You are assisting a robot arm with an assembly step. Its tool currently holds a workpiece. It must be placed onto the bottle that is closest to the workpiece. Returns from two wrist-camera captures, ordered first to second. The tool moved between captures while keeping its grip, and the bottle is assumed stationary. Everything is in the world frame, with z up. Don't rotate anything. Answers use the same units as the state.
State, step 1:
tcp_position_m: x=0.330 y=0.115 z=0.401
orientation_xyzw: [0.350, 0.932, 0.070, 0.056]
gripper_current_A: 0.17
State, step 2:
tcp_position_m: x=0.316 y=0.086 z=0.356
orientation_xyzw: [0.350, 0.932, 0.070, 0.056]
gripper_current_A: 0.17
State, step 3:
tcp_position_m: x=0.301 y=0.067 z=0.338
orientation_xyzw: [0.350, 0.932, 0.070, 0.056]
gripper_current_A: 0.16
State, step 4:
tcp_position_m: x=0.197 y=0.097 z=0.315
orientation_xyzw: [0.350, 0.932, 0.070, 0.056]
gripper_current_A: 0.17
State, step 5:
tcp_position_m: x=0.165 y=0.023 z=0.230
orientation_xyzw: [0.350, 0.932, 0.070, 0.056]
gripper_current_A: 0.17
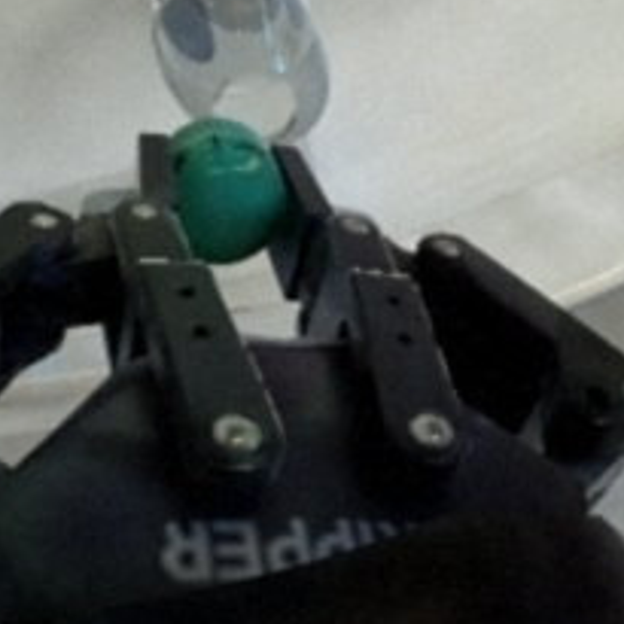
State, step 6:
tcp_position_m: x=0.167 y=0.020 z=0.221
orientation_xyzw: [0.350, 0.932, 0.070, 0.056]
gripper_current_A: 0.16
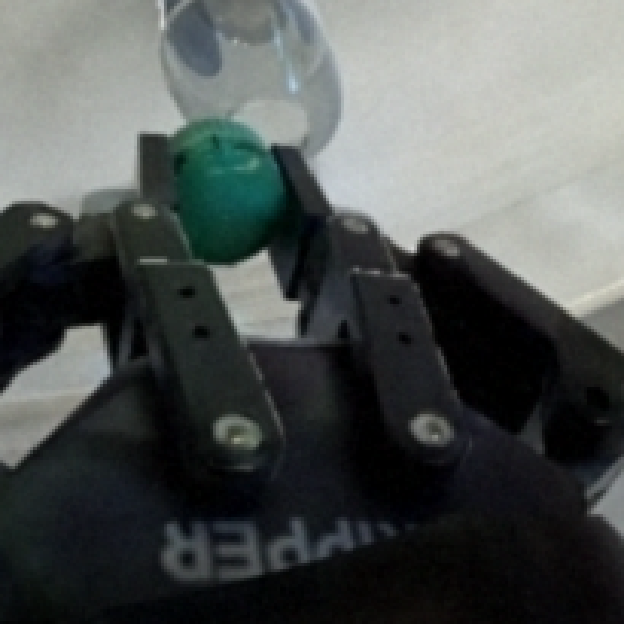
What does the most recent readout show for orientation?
[0.350, 0.932, 0.070, 0.056]

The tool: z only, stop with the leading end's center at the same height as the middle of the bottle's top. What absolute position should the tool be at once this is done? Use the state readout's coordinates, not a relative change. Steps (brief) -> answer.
Now at x=0.167 y=0.020 z=0.221
Move by x=0.000 y=0.000 z=-0.020
x: 0.167 + 0.000 = 0.167
y: 0.020 + 0.000 = 0.020
z: 0.221 - 0.020 = 0.201
So: x=0.167 y=0.020 z=0.201

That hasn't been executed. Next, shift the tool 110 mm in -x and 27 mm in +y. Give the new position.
x=0.057 y=0.047 z=0.221

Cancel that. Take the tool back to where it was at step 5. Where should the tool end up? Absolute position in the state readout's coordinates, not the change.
x=0.165 y=0.023 z=0.230
